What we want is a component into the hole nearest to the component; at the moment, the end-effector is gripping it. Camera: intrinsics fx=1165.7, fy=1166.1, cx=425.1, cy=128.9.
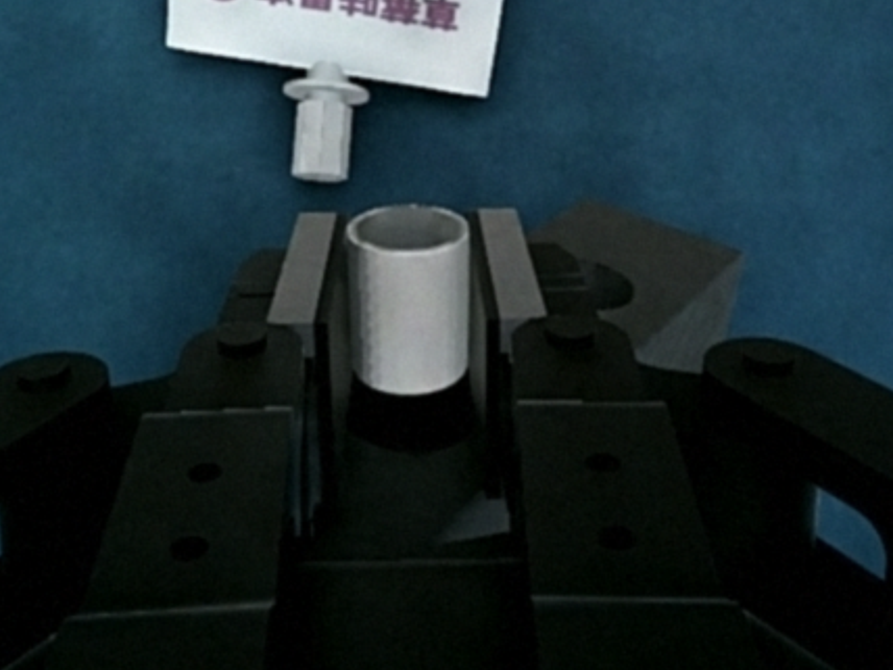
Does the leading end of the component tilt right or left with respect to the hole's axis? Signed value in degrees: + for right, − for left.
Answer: 7
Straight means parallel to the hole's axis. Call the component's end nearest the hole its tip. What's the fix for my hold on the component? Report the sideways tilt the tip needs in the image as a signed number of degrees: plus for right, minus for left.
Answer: -7°
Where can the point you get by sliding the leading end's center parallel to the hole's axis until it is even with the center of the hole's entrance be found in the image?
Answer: (405,401)
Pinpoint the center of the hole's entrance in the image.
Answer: (406,408)
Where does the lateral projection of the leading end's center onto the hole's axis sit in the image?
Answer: (410,371)
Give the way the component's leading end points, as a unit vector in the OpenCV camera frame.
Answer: [0.01, 0.95, 0.32]
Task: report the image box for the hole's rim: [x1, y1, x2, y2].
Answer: [334, 369, 476, 452]
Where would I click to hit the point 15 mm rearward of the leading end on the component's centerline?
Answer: (408,265)
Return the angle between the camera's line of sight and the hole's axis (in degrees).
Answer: 57
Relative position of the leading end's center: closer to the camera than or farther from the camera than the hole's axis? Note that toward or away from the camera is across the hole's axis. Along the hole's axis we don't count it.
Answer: farther
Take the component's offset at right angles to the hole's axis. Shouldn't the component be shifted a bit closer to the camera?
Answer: Yes
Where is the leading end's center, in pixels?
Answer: (409,365)
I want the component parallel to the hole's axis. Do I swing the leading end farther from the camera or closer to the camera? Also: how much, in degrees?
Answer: 1 degree farther
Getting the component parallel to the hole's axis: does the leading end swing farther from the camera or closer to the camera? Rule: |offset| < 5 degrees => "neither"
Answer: neither
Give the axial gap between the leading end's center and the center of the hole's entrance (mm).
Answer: 5.8
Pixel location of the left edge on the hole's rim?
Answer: (334,398)
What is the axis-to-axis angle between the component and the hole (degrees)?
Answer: 7
